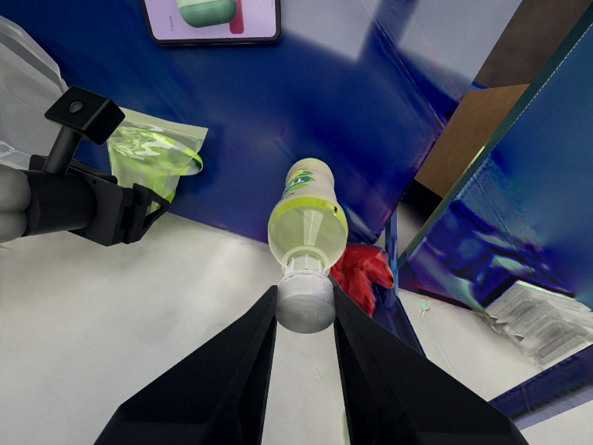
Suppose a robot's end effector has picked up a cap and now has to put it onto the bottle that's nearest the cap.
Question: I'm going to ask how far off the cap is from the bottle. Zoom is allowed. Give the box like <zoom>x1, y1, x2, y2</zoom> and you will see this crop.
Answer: <zoom>260, 240, 360, 340</zoom>
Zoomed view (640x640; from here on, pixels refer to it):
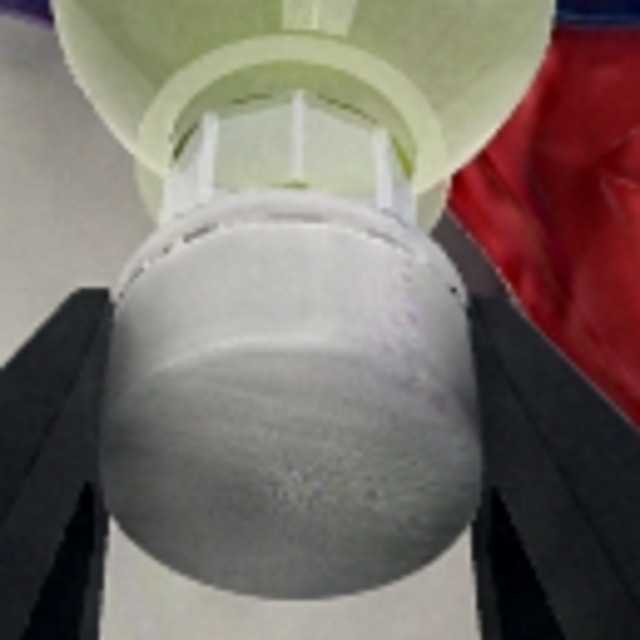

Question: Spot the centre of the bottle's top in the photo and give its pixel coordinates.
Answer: (288, 273)

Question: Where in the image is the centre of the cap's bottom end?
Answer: (290, 325)

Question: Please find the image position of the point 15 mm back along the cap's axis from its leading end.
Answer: (288, 474)

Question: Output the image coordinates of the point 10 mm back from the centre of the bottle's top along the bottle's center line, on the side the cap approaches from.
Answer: (286, 357)

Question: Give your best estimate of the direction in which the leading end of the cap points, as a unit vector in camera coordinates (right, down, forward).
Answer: [0.05, -0.48, 0.88]

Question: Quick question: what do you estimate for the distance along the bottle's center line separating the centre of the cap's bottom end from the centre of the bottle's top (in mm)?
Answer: 8.1 mm

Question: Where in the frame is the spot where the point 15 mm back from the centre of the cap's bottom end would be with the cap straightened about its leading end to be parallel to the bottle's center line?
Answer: (286, 473)

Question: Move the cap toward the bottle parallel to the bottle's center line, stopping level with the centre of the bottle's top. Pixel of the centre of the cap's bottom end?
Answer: (291, 258)

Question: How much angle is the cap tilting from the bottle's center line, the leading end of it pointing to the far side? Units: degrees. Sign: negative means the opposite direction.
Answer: 0

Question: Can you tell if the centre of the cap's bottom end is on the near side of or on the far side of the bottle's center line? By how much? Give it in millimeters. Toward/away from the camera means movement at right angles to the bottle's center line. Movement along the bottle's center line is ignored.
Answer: near side, 1.9 mm

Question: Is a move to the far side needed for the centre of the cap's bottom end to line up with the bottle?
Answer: yes

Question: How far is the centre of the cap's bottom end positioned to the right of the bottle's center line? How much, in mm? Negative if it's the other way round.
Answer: 0.3
